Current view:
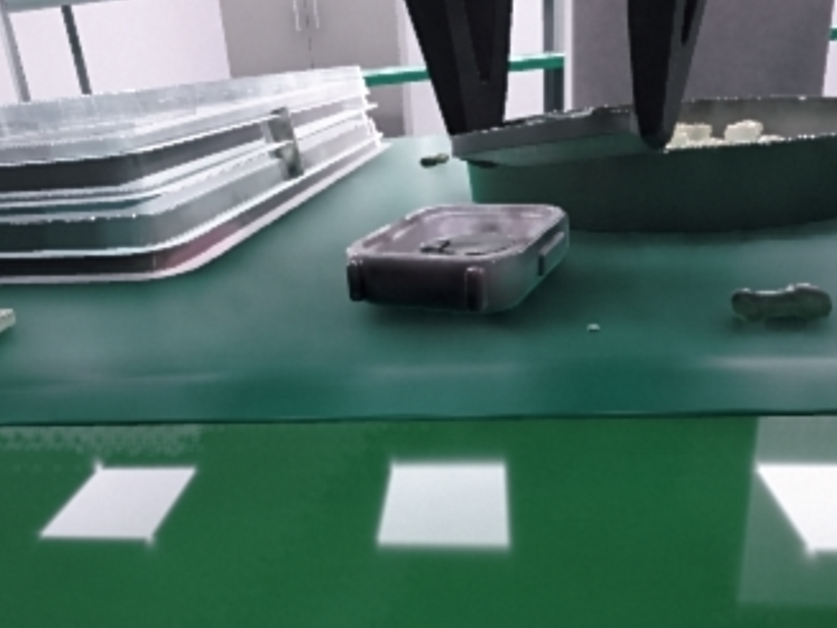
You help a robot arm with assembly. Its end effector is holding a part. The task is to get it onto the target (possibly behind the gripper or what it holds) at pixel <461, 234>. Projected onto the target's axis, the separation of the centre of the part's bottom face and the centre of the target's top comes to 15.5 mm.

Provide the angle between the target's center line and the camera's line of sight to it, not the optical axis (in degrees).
76°
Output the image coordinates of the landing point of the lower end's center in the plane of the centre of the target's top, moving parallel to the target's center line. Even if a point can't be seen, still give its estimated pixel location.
(564, 237)
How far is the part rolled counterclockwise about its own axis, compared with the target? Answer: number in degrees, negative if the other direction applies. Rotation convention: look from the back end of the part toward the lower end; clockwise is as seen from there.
-1
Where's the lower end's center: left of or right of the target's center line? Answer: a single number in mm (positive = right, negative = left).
19.5
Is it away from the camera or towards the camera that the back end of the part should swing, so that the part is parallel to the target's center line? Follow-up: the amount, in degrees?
towards, 14°
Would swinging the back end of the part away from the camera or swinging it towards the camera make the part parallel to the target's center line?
towards
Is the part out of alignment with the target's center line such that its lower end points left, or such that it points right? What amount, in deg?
right, 1°
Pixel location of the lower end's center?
(564, 152)
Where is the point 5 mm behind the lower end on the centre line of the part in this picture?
(563, 124)
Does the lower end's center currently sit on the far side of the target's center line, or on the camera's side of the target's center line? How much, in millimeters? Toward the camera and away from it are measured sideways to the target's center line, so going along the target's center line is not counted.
camera's side, 6.5 mm
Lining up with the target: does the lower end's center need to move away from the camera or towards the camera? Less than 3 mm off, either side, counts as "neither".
away
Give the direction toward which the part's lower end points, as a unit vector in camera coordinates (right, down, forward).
[0.07, 0.99, 0.12]
